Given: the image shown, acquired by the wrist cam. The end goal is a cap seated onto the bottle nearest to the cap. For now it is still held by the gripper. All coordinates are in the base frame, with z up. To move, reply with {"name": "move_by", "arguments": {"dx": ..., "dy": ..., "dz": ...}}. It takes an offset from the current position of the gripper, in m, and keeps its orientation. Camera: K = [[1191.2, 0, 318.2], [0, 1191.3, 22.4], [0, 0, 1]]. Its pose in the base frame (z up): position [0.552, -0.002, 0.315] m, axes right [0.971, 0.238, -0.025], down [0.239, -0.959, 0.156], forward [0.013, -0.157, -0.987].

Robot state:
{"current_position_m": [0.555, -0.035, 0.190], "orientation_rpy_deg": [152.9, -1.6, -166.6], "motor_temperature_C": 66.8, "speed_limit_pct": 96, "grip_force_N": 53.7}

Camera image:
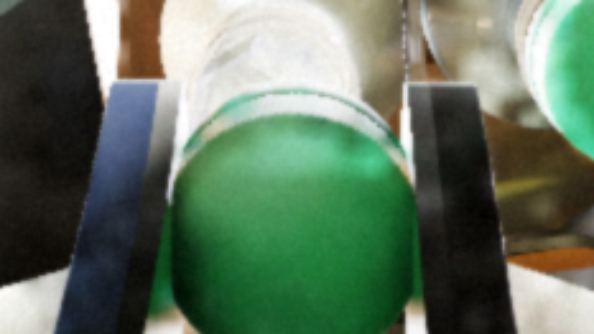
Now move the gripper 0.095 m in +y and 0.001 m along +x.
{"name": "move_by", "arguments": {"dx": 0.001, "dy": 0.095, "dz": 0.000}}

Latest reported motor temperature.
66.8 C

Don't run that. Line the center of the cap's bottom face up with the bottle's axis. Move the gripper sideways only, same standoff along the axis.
{"name": "move_by", "arguments": {"dx": -0.005, "dy": -0.001, "dz": 0.000}}
